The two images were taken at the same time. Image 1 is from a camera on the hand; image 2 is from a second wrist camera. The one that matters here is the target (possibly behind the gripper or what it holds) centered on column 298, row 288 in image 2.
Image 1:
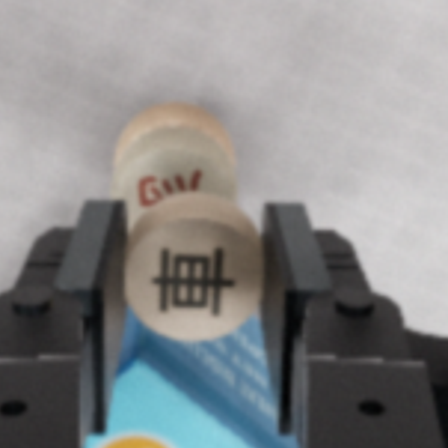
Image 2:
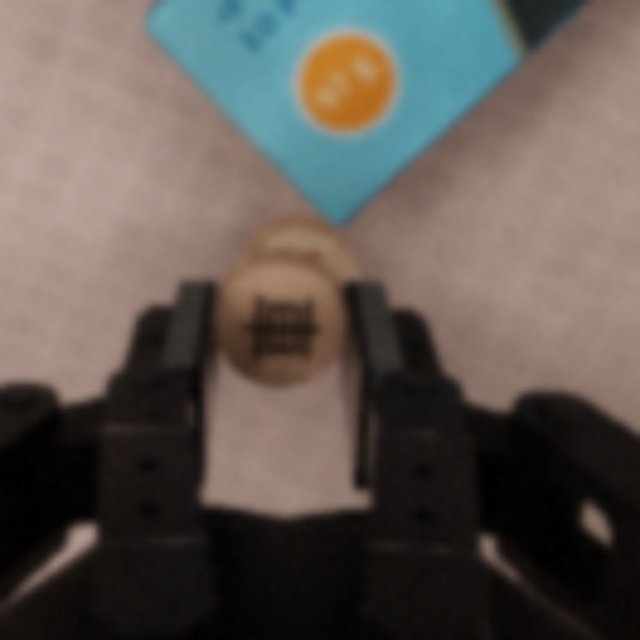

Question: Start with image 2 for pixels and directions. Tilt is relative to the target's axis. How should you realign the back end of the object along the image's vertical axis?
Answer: Tilt it up
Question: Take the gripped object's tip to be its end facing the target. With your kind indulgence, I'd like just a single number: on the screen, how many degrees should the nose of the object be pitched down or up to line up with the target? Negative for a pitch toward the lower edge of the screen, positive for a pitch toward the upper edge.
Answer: -5.4°
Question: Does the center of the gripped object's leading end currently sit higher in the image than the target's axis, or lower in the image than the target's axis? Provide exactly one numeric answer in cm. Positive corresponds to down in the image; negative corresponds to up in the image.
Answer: 0.0
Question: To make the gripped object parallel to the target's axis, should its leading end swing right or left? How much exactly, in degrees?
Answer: right, 1.3 degrees
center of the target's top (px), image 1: [174, 204]
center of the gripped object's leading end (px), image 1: [194, 252]
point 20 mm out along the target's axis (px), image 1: [173, 262]
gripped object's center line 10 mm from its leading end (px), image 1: [193, 280]
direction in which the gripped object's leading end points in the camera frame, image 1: [-0.04, -0.35, 0.93]
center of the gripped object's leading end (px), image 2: [279, 308]
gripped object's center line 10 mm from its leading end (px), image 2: [280, 327]
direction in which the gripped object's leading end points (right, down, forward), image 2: [0.06, -0.37, 0.93]
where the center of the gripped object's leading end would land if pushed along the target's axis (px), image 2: [280, 287]
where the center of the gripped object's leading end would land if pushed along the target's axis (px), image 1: [193, 205]
